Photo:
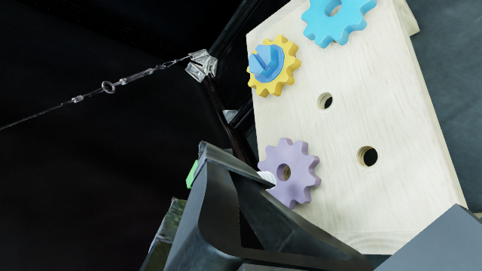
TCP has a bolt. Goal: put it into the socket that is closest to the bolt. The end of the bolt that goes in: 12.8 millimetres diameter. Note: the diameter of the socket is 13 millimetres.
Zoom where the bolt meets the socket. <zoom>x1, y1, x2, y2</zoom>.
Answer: <zoom>220, 130, 320, 230</zoom>
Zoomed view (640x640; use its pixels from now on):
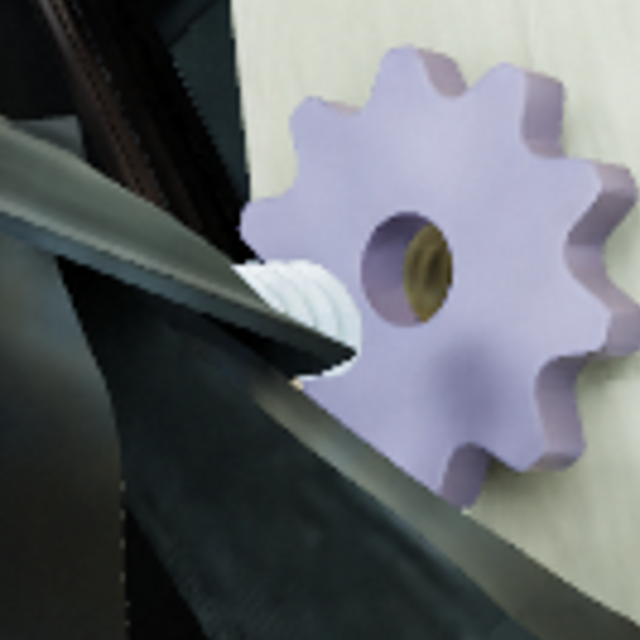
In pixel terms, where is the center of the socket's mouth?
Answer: [405, 269]
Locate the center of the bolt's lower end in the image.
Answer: [326, 323]
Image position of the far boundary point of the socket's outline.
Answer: [359, 266]
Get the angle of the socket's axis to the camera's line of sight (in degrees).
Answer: 37 deg
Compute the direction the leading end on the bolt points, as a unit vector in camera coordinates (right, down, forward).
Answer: [0.68, 0.08, 0.73]
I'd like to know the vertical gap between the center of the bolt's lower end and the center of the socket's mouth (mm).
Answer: 20.9 mm
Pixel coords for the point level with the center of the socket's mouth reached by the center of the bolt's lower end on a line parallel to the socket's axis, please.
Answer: [443, 331]
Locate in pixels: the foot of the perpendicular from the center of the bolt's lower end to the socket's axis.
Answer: [288, 257]
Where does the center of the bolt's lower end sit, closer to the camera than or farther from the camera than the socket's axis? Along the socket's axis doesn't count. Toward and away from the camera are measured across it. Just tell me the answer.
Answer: closer
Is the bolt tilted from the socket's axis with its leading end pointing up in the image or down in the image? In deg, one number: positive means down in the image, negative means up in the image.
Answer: -5
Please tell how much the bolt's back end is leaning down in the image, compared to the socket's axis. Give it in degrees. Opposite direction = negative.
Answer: 5
